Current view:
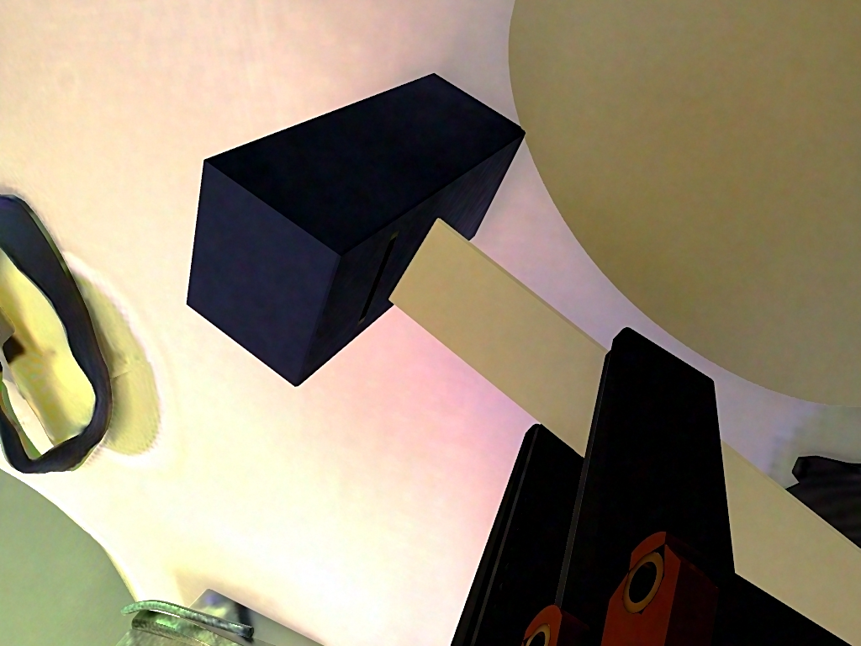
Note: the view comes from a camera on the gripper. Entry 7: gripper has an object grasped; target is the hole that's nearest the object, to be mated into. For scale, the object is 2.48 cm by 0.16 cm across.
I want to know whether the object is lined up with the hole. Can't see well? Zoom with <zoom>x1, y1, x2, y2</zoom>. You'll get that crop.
<zoom>310, 30, 740, 460</zoom>
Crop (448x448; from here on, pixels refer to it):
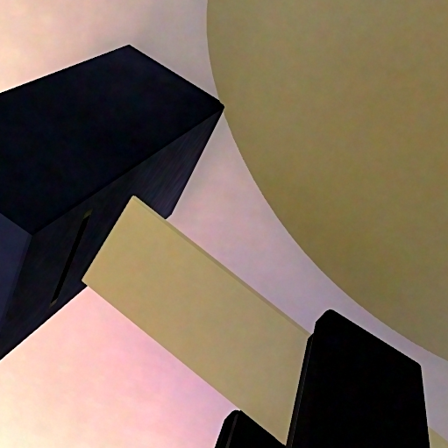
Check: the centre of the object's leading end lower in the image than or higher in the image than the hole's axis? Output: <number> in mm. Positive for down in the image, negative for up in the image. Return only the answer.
-8.5
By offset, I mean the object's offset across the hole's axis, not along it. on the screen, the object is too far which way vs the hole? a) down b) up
b
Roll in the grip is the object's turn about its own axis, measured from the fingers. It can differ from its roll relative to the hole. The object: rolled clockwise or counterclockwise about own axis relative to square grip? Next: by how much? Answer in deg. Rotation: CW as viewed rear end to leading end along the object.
3.3° clockwise
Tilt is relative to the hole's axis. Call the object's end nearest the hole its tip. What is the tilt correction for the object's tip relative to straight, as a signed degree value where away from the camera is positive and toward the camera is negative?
+3.4°
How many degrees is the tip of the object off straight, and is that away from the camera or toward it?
3.4°, toward the camera
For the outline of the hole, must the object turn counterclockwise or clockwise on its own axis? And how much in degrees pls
5.5° counterclockwise
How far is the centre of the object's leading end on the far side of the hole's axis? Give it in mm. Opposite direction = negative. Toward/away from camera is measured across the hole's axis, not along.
-4.2
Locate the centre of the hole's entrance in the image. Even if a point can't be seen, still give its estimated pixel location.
[69, 261]
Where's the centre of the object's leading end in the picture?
[106, 239]
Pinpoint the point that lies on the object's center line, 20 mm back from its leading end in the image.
[178, 297]
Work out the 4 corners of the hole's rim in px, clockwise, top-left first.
[83, 219], [90, 214], [57, 297], [50, 303]
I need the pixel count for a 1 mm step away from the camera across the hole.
1.2
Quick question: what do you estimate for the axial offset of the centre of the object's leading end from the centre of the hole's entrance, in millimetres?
5.3
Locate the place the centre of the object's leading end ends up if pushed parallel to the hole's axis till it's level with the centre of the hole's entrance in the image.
[87, 226]
